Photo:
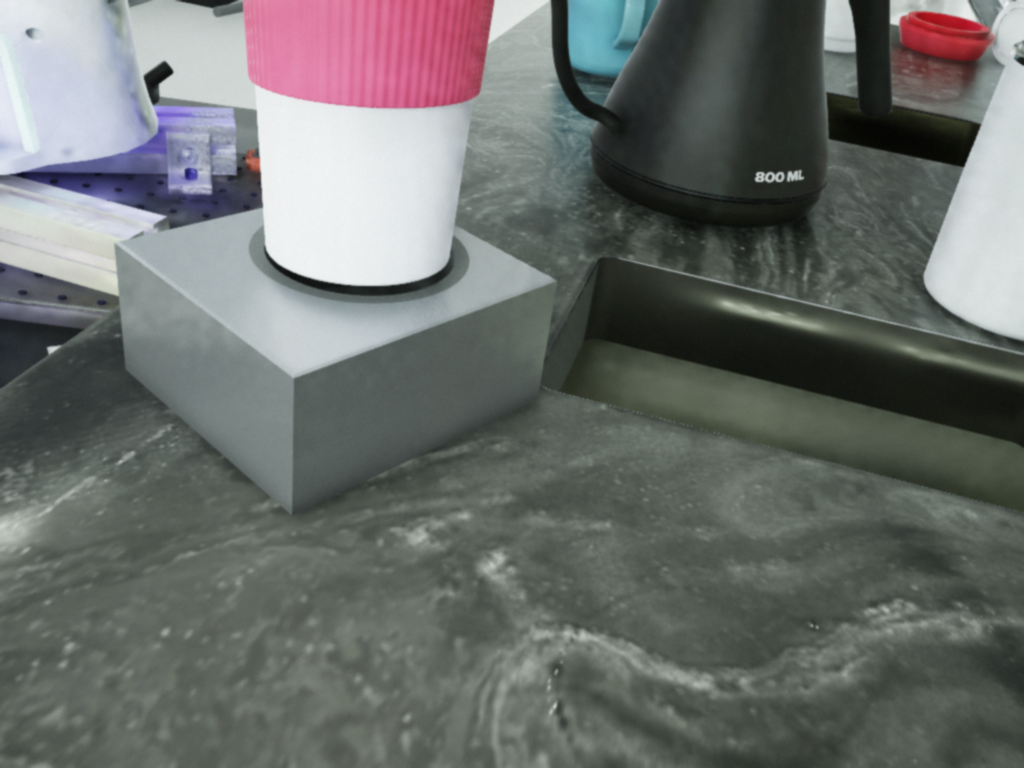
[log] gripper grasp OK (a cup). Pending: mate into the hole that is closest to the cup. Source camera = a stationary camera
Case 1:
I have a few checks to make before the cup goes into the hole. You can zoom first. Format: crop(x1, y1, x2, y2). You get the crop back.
crop(150, 0, 710, 560)
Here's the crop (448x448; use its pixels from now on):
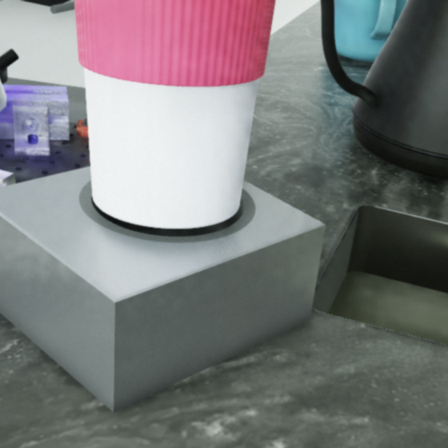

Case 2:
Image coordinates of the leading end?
[166, 201]

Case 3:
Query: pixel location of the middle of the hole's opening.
[168, 200]

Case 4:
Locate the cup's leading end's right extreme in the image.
[239, 206]

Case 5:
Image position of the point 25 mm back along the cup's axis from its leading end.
[169, 150]

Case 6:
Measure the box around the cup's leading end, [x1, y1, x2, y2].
[92, 177, 238, 229]

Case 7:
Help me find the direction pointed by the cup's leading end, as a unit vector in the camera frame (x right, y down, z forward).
[-0.11, 0.88, 0.46]

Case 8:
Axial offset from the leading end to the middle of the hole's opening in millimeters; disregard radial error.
4 mm

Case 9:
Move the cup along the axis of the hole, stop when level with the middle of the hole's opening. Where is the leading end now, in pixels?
[166, 209]

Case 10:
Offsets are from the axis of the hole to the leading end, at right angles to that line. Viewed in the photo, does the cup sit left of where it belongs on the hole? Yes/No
Yes

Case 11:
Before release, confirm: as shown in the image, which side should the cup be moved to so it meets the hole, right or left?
Right

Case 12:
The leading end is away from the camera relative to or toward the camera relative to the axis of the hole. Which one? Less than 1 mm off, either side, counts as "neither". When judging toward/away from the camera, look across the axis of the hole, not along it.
toward

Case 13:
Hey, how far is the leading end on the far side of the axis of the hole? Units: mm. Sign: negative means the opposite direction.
-9

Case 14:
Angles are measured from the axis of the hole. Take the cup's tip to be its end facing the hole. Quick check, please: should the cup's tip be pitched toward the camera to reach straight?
No
